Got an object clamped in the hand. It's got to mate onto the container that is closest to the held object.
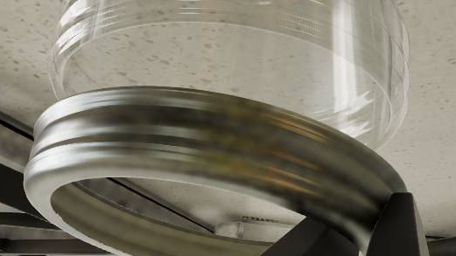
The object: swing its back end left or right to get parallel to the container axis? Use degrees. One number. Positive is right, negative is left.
4
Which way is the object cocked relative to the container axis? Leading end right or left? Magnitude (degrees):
Right, 4 degrees
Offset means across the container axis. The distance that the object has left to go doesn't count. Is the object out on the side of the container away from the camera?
Yes
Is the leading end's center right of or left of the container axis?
Right
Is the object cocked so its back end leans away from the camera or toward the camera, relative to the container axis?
Toward
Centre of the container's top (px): (222, 118)
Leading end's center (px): (216, 183)
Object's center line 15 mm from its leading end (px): (204, 241)
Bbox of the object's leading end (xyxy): [35, 83, 409, 243]
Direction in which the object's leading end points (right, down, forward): [0.21, -0.92, 0.35]
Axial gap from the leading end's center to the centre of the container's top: 14 mm
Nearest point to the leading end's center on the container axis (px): (215, 172)
